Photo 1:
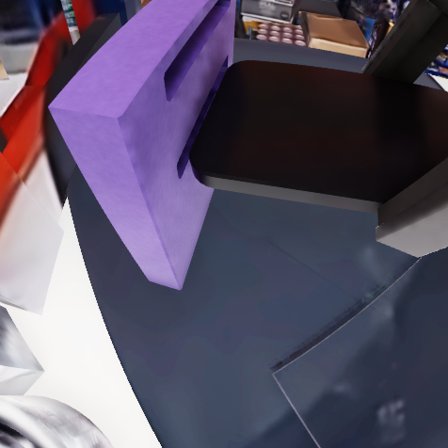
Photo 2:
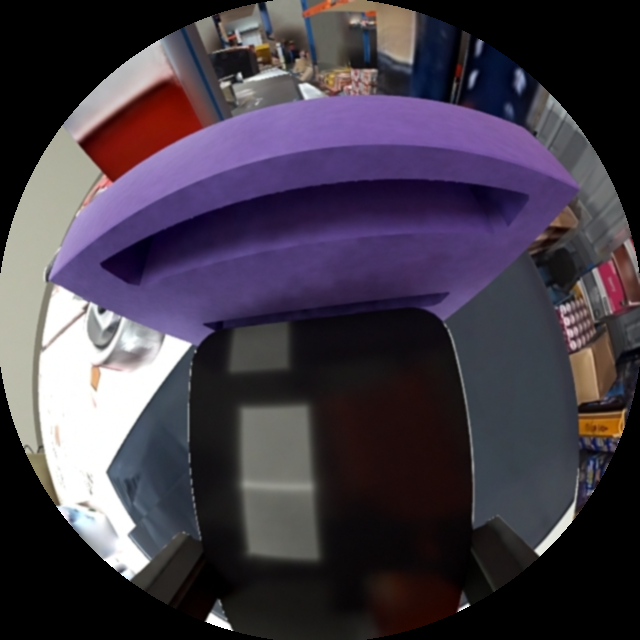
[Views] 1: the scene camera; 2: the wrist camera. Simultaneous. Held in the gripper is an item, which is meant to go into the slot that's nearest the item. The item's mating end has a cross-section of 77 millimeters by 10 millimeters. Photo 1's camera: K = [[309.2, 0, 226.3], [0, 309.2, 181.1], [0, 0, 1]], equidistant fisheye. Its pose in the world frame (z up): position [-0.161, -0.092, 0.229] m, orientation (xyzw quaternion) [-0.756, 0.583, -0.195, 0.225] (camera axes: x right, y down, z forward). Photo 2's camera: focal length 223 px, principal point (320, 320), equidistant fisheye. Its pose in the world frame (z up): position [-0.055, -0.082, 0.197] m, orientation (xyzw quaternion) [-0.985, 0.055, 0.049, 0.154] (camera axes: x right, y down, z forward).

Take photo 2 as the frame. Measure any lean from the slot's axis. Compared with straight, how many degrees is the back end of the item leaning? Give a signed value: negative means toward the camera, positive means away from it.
-7.1°
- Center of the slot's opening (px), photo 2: (323, 313)
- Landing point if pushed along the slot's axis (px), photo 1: (205, 109)
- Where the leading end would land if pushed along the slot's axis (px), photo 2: (313, 313)
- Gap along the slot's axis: 2.7 mm

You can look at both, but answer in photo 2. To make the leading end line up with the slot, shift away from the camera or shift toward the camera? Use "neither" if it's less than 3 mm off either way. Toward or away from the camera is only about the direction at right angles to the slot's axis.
neither

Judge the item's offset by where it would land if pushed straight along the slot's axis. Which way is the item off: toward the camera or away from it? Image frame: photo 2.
Toward the camera, 1.1 mm.
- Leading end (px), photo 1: (210, 110)

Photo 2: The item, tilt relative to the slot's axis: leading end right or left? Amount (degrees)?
Right, 0.9°
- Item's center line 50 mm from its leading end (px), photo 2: (327, 499)
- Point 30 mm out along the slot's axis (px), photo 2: (334, 415)
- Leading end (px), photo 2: (313, 322)

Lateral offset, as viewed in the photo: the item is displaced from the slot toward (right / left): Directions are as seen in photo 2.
Left

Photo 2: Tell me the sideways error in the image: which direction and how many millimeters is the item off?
Left, 3.1 mm
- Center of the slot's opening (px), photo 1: (207, 107)
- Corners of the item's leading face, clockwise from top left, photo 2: (210, 327), (423, 302), (415, 316), (224, 338)
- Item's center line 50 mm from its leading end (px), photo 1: (324, 124)

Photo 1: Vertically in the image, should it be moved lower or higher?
Higher

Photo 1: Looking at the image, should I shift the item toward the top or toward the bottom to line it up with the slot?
Shift it toward the top of the image.
